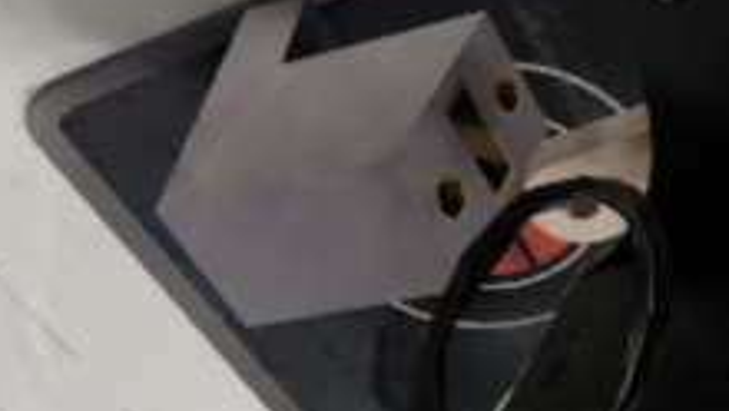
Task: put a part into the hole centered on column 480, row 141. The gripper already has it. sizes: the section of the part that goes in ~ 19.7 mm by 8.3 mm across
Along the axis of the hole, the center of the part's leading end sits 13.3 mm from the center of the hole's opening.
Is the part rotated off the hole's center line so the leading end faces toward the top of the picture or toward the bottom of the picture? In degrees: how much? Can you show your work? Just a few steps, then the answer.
Leading end at (535, 205)
10 mm back along its center line: (582, 187)
If it were straight, that would be at (584, 196)
The difference has a component of 8.8 px toward the top of the picture
At about 5.71 px/mm, that's 8.8 / 5.71 = 1.5 mm
Its back end leans asin(1.5 / 10) = 9° that way, so its leading end points toward the bottom of the picture
Answer: down, 9 degrees
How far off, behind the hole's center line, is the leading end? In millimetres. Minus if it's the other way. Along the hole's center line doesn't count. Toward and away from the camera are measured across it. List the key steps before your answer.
Leading end at (535, 205), hole at (480, 141)
Gap along the axis ≈ 13.3 mm
Pushed straight in, it lands at (472, 218)
Its miss has a component of 20.8 px toward the viewer
Scale that way ≈ 2.99 px/mm
Offset = 20.8 / 2.99 = 7.0 mm
Answer: -7.0
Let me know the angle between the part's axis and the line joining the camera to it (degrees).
61 degrees
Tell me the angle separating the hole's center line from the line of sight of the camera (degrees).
58 degrees
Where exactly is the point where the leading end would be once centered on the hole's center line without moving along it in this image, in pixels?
(540, 127)
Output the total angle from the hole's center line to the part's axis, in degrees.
9 degrees
